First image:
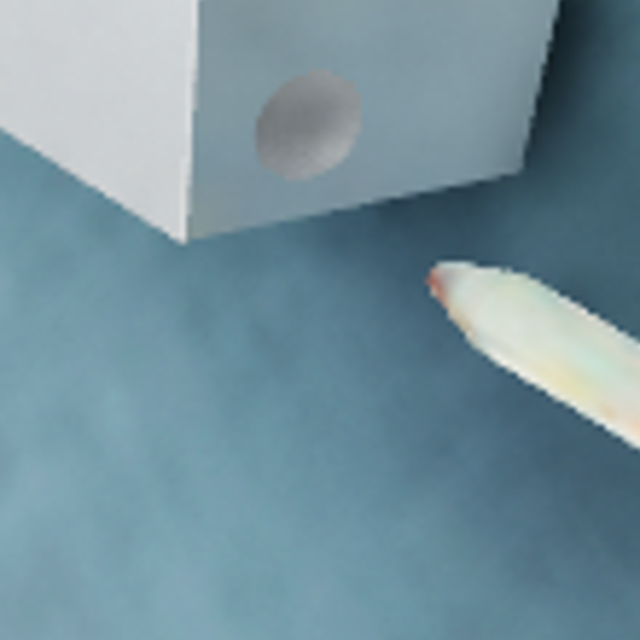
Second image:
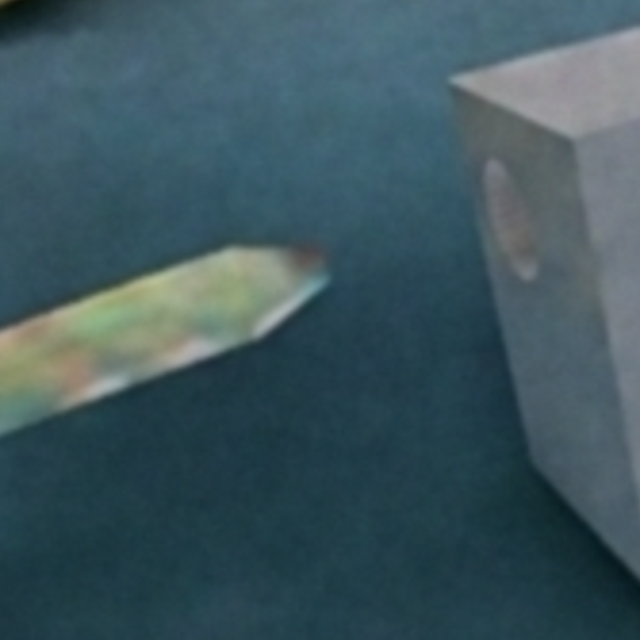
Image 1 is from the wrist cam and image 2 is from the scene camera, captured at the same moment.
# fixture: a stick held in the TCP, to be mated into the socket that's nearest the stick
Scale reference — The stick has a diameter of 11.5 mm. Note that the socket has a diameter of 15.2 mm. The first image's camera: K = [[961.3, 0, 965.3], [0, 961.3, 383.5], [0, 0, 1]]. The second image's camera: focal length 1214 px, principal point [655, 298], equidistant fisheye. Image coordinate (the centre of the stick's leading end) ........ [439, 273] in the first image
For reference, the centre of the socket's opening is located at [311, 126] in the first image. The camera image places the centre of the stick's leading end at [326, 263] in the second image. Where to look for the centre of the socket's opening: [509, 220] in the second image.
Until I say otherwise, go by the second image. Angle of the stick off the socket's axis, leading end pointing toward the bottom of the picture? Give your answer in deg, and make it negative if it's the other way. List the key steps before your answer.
Leading end at [326, 263]
30 mm back along its center line: [99, 346]
If it were straight, that would be at [97, 341]
The difference has a component of 5.2 px toward the bottom of the picture
At about 8.33 px/mm, that's 5.2 / 8.33 = 0.6 mm
Its back end leans asin(0.6 / 30) = 1° that way, so its leading end points toward the top of the picture
Final answer: -1

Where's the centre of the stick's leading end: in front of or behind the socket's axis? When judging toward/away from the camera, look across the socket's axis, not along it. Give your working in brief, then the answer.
The second image: leading end at [326, 263], socket at [509, 220]
The first image: leading end at [439, 273], socket at [311, 126]
Let g be the gap along the axis, d the offset away from the second image's camera, and s the offset downward in the second image
s ≈ -1.9 mm
In the second image it looks 23.3 mm out along the axis: 0.96 g + 0.29 d = 23.3
In the first image it looks 7.9 mm across the axis (down is positive): 0.58 d - 0.81 s = 7.9
Solving: g = 21.0 mm, d = 11.0 mm
Final answer: Behind

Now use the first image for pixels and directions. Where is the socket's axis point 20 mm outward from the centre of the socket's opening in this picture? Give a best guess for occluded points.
[434, 201]

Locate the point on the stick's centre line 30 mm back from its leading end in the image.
[624, 385]

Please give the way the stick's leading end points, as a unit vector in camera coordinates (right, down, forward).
[-0.86, -0.50, 0.08]

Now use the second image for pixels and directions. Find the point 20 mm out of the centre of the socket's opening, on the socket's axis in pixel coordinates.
[352, 271]

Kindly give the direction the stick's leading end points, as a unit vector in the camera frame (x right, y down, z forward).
[0.87, -0.33, 0.36]

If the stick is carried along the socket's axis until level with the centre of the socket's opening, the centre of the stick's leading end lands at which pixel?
[482, 212]

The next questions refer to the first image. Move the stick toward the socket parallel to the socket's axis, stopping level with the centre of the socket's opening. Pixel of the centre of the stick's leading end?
[315, 197]

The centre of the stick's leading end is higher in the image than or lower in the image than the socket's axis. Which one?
Lower
